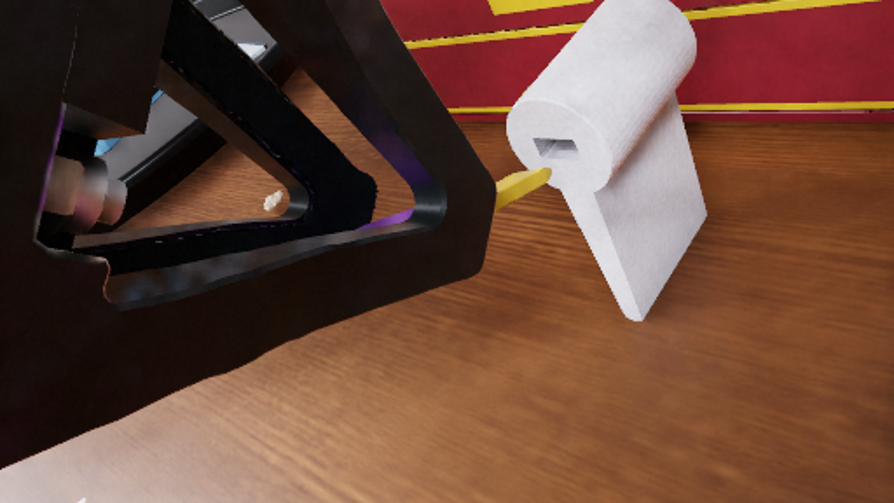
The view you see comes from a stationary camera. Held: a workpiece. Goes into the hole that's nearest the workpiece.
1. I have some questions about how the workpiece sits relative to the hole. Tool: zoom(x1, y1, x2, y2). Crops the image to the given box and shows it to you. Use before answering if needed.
zoom(440, 90, 620, 270)
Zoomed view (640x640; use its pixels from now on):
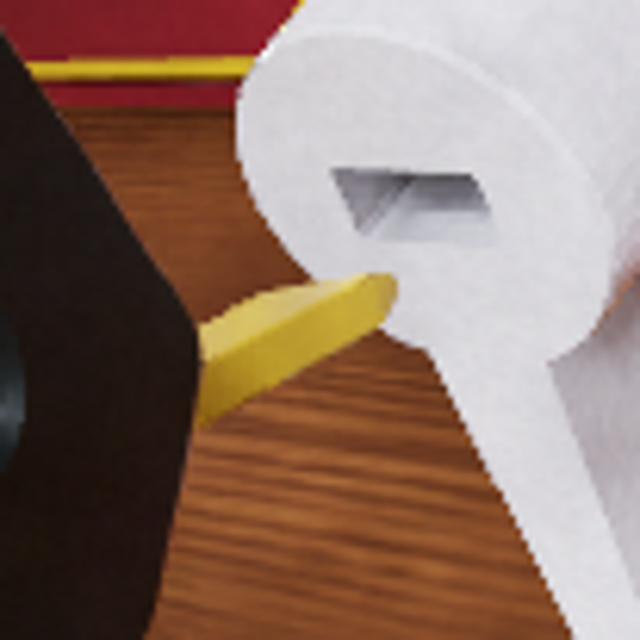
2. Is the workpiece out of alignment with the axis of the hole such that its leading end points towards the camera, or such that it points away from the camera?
away
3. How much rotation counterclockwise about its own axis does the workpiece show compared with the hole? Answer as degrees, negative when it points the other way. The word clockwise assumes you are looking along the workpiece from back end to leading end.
12
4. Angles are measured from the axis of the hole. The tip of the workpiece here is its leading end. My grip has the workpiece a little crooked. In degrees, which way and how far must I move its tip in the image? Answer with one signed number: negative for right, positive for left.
15°
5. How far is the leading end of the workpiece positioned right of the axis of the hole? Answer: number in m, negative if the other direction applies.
0.0002
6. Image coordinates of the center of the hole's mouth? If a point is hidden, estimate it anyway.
(415, 207)
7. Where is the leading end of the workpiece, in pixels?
(354, 291)
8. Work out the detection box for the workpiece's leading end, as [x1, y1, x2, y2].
[303, 263, 408, 318]
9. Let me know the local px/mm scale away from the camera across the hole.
10.8
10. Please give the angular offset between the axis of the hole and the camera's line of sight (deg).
53
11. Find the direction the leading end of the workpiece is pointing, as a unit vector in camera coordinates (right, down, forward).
[0.67, -0.39, 0.63]
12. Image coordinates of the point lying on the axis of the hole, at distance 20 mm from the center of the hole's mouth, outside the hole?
(224, 449)
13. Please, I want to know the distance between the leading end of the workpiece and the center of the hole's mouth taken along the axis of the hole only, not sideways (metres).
0.0068
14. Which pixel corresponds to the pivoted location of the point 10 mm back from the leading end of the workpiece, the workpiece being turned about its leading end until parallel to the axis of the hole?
(258, 413)
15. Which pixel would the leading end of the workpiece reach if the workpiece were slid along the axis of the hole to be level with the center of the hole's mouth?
(417, 212)
